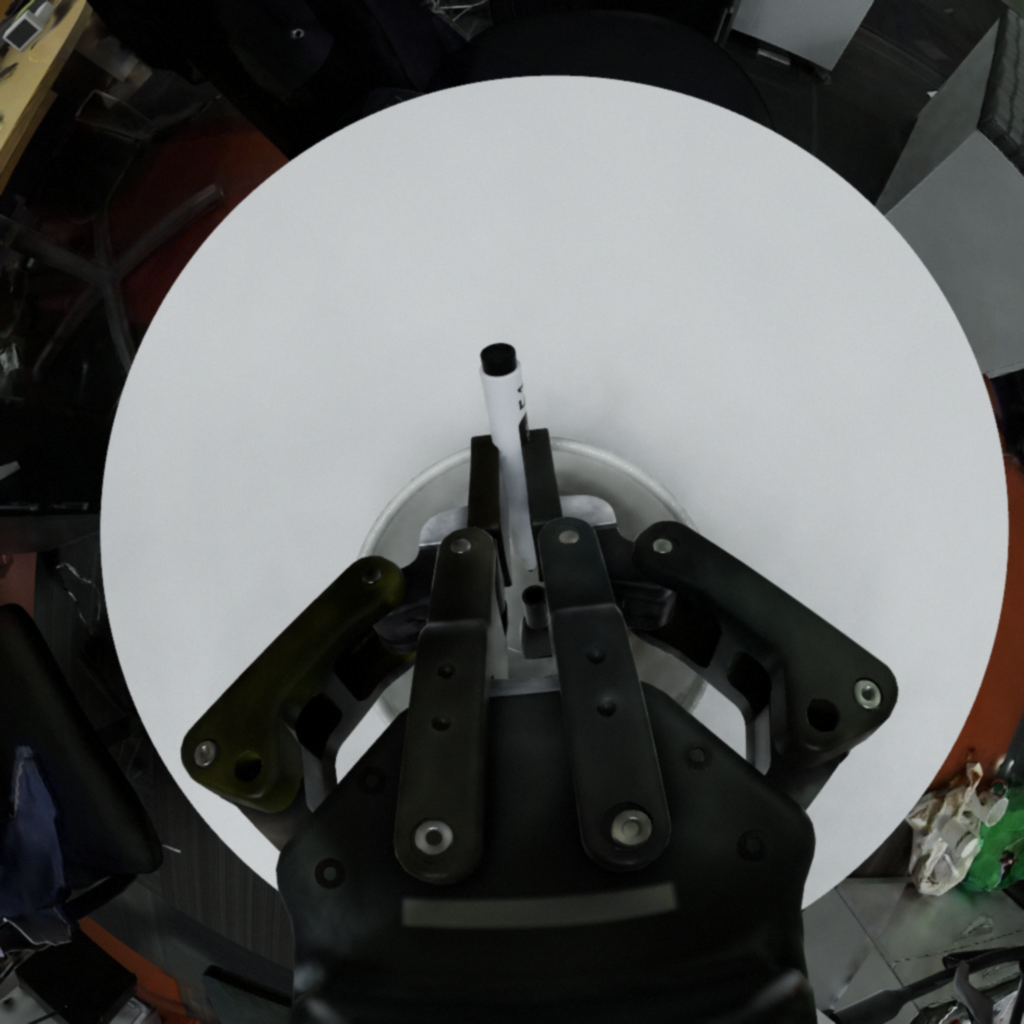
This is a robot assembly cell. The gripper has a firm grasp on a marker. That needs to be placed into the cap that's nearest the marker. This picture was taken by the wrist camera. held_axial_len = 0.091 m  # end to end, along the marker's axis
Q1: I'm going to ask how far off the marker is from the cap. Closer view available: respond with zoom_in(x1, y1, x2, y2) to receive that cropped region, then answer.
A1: zoom_in(460, 480, 610, 630)
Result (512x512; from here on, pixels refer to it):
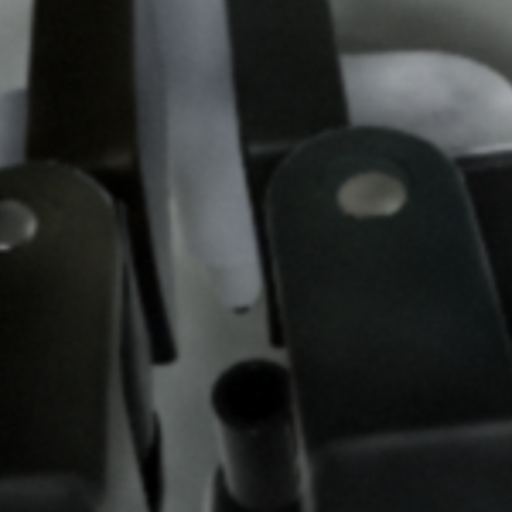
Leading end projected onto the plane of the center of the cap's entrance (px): x=256, y=406
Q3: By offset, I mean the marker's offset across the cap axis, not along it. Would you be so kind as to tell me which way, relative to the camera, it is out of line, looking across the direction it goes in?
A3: Toward the camera
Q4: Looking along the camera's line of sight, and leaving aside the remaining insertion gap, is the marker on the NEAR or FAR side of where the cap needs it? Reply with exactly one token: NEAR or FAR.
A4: NEAR
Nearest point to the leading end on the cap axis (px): x=240, y=300
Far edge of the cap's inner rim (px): x=251, y=367
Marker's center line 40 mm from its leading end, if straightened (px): x=200, y=43
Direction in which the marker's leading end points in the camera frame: [0.11, 0.64, 0.76]
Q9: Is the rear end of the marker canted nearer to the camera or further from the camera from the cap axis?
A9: Nearer
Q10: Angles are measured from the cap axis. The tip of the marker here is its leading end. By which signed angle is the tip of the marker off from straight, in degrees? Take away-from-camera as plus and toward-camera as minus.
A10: +4°
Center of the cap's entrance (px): x=255, y=394
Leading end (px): x=242, y=313
